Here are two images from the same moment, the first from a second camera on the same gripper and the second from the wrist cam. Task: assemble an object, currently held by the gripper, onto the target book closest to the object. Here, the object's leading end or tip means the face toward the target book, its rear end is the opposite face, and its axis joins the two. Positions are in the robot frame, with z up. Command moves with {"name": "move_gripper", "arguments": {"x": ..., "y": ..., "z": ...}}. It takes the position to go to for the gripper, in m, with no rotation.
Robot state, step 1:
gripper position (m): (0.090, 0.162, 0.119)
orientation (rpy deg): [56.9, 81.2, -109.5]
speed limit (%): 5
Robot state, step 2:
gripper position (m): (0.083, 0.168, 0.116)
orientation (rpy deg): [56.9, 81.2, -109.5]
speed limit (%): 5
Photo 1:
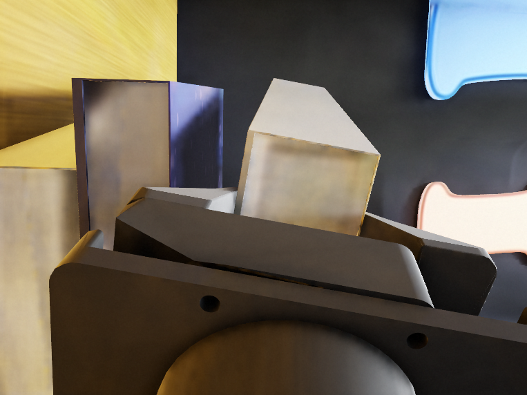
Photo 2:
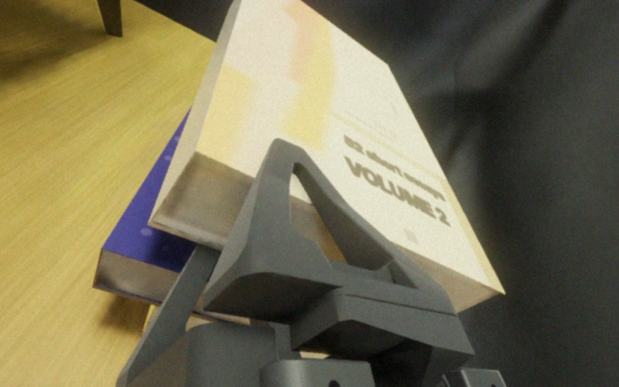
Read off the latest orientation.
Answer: [56.9, 81.2, -109.5]
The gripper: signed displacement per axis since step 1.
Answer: (-0.007, 0.006, -0.003)
